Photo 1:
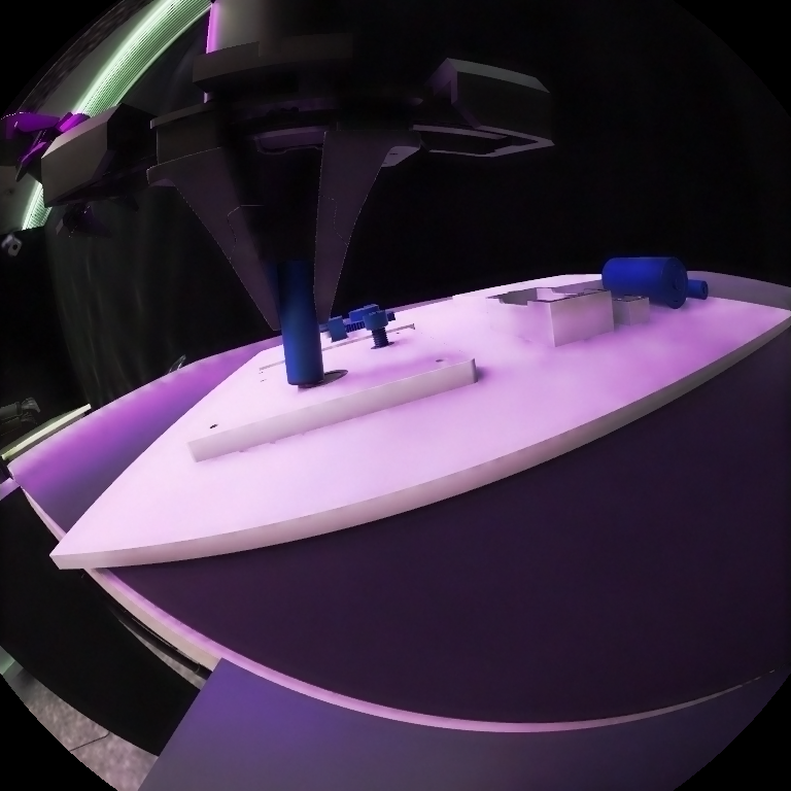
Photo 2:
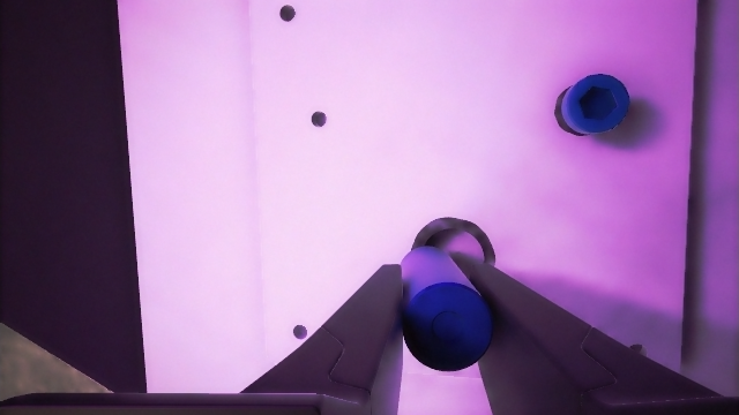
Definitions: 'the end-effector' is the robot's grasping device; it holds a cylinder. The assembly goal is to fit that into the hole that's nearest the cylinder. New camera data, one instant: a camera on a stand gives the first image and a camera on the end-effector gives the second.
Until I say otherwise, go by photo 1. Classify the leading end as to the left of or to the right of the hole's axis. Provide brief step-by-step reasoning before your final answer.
Leading end at (306, 381), hole at (322, 378)
Gap along the axis ≈ 1.7 mm
Pushed straight in, it lands at (307, 385)
Its miss has a component of 16.7 px left
Scale that way ≈ 2.36 px/mm
Offset = 16.7 / 2.36 = 7.1 mm
Final answer: left

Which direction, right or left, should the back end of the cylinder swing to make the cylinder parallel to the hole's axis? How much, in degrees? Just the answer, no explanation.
left, 11 degrees

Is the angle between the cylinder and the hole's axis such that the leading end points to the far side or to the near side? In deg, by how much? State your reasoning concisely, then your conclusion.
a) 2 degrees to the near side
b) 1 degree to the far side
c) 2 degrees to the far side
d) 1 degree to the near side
If it were straight, the cylinder would be seen about 78° from end-on
It's seen about 80° from end-on
Its back end leans 80 - 78 = 2° to the far side, so its leading end points to the near side
Final answer: a

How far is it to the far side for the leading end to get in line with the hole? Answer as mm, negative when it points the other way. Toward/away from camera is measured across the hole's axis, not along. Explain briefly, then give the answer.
Photo 1: leading end at (306, 381), hole at (322, 378)
Photo 2: leading end at (427, 274), hole at (452, 259)
Let g be the gap along the axis, d the offset away from photo 1's camera, and s the offset to the right in photo 1
s ≈ -7.1 mm
In photo 1 it looks 0.9 mm out along the axis: 0.98 g + 0.22 d + 0.01 s = 0.9
In photo 2 it looks 5.9 mm out along the axis: 0.22 g - 0.89 d - 0.39 s = 5.9
Solving: g = 1.7 mm, d = -3.1 mm
Final answer: 3.1
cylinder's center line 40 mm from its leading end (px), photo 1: (297, 284)
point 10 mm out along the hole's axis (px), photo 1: (316, 356)
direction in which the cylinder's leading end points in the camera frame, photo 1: [0.06, 0.97, 0.25]
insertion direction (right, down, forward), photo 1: [0.23, 0.92, 0.32]
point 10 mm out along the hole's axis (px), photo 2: (449, 267)
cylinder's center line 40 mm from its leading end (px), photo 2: (442, 313)
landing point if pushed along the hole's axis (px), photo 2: (427, 273)
